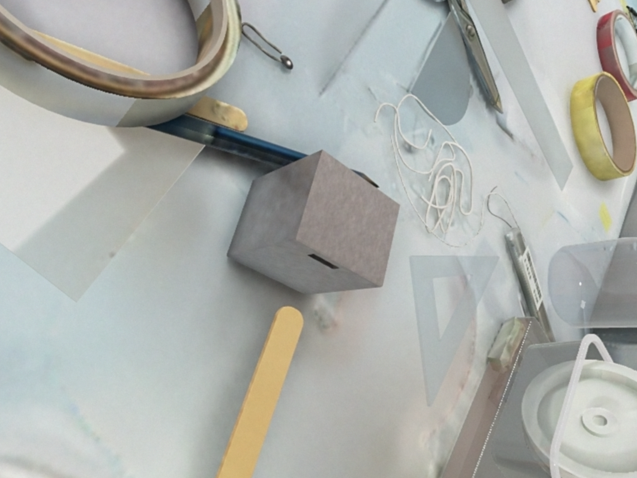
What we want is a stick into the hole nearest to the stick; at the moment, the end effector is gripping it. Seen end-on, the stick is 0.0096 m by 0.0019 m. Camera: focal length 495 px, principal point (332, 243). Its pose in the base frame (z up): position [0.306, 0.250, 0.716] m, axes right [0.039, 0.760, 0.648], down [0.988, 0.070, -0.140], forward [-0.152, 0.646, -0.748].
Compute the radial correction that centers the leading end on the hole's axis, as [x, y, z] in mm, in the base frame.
[0.2, 0.4, 8.4]
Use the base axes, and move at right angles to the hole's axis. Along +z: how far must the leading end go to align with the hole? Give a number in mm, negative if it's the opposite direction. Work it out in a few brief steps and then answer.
Move right ≈ 5.1 mm, along [0.30, 0.77, 0.57]
Move to the far side ≈ -6.7 mm, along [0.21, 0.53, -0.82]
z: 5.1 × 0.57 + -6.7 × -0.82 = 8.4 mm
Answer: +8.4
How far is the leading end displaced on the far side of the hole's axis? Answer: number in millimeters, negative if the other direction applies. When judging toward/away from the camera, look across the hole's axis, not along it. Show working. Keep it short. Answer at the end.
Leading end at (293, 308), hole at (323, 261)
Gap along the axis ≈ 15.0 mm
Pushed straight in, it lands at (306, 264)
Its miss has a component of 7.0 px to the far side
Scale that way ≈ 1.05 px/mm
Offset = 7.0 / 1.05 = 6.7 mm
Answer: +6.7
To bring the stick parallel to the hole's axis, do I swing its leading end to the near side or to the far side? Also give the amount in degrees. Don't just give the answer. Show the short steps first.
If it were straight, the stick would be seen about 76° from end-on
It's seen about 75° from end-on
Its back end leans 76 - 75 = 1° to the near side, so its leading end points to the far side
Answer: 1° to the near side
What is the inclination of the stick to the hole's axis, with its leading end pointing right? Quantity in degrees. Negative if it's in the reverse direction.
+4
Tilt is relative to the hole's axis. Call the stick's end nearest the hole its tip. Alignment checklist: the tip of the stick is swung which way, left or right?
right
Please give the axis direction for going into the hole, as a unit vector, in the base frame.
[-0.93, 0.36, 0.00]
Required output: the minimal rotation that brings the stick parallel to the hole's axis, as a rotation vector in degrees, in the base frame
[0, -1, 4]
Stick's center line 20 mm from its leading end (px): (271, 371)
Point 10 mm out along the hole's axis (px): (315, 292)
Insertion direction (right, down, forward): [0.24, -0.90, 0.37]
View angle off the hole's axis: 70°
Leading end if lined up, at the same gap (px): (311, 307)
